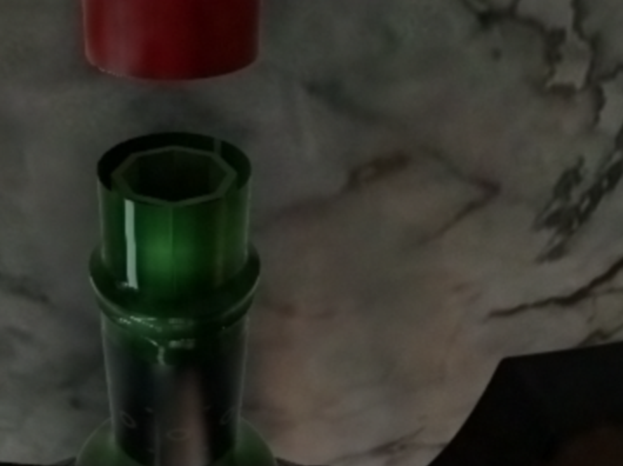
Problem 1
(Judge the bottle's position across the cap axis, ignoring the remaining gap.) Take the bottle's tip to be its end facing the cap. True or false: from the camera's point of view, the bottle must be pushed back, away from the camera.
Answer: True
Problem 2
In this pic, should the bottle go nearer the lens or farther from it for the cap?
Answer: Farther
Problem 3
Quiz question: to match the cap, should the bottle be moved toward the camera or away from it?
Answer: Away from it
